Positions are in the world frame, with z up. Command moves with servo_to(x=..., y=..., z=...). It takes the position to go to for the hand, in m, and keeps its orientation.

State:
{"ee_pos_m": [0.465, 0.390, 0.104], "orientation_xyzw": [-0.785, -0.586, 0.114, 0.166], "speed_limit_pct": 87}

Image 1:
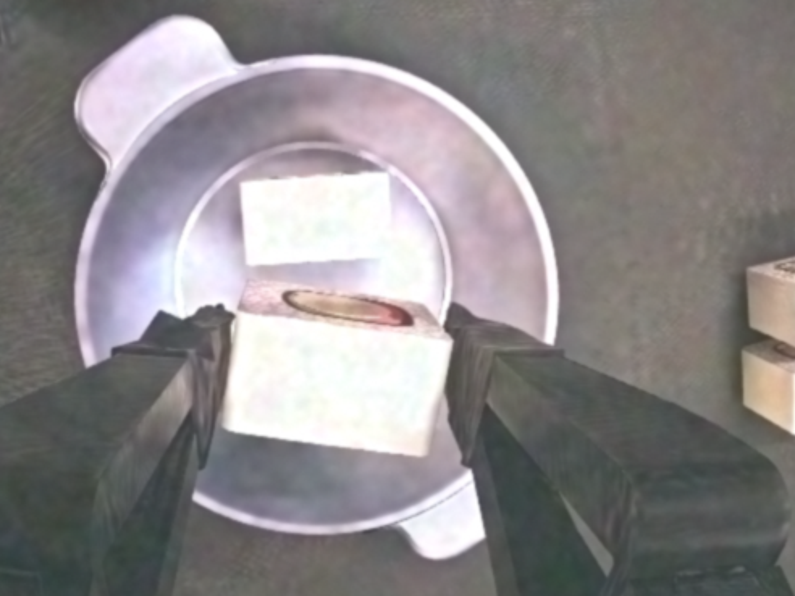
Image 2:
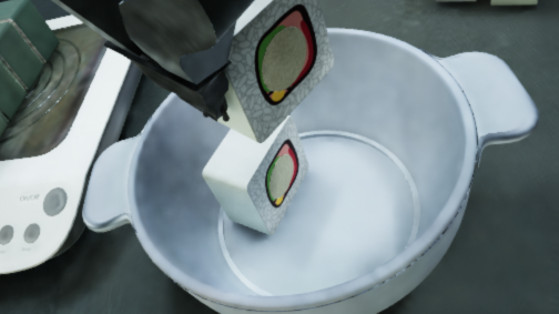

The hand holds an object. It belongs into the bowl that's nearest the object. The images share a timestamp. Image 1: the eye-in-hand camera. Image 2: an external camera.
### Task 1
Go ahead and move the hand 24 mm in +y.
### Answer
servo_to(x=0.465, y=0.414, z=0.104)
